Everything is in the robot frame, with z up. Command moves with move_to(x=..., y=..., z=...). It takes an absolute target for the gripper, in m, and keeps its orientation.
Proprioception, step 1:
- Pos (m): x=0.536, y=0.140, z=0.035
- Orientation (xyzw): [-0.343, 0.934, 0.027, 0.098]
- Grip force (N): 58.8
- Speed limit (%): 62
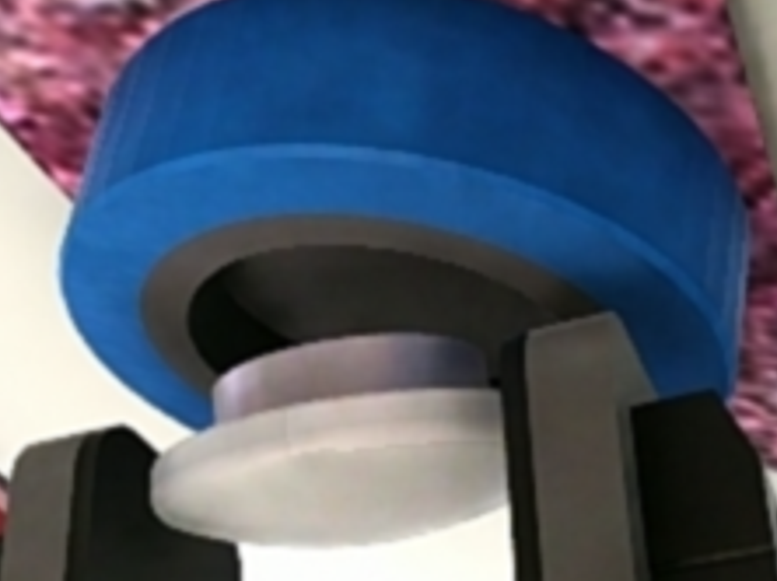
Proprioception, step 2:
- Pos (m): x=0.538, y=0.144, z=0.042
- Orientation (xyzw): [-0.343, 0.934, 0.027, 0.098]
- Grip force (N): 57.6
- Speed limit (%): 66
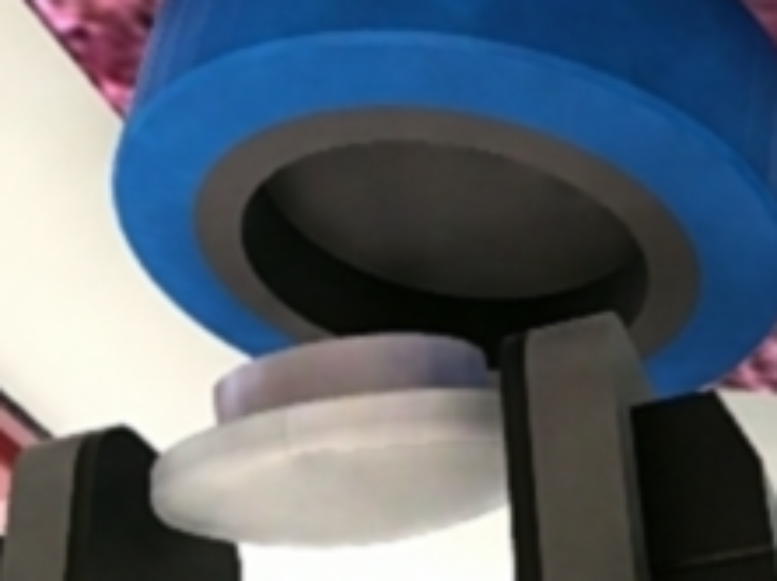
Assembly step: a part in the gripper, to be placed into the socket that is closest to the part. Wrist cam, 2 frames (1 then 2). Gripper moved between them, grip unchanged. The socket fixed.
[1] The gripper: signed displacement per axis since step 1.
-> x=0.002, y=0.004, z=0.007
